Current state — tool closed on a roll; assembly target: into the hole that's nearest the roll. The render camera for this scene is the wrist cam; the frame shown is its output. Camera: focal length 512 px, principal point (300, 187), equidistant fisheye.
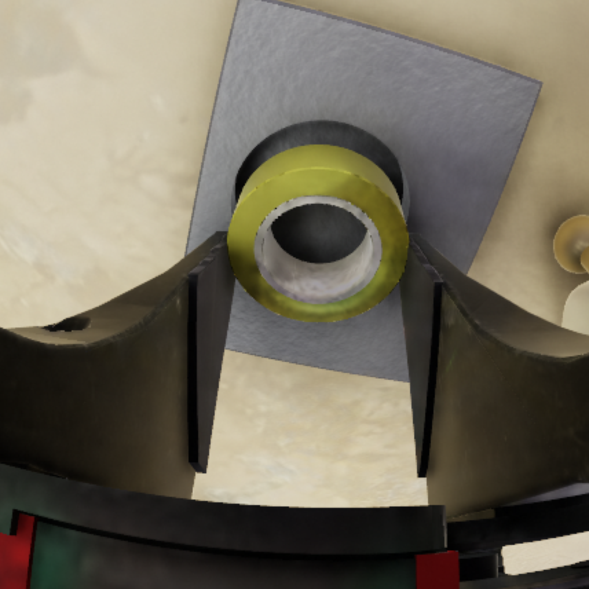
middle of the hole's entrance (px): (320, 207)
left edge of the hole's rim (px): (231, 215)
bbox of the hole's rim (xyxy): [231, 120, 409, 284]
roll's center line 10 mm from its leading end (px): (318, 239)
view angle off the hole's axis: 24°
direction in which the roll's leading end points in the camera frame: [0.05, -0.42, 0.91]
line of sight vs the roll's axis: 29°
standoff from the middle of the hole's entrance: 3 mm
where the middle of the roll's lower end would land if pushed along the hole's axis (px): (318, 218)
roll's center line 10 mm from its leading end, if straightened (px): (320, 238)
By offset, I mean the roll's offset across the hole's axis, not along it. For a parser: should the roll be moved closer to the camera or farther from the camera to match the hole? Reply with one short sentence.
It should be moved closer to the camera.
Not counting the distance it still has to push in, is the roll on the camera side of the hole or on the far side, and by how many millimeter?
On the far side, 3 mm.
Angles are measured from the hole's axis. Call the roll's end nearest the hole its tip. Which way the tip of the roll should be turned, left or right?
It should be turned to the left.
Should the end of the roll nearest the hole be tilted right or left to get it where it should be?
left
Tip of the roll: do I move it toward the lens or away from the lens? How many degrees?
Away from the lens, 3°
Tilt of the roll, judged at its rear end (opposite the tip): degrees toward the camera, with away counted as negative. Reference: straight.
-3°
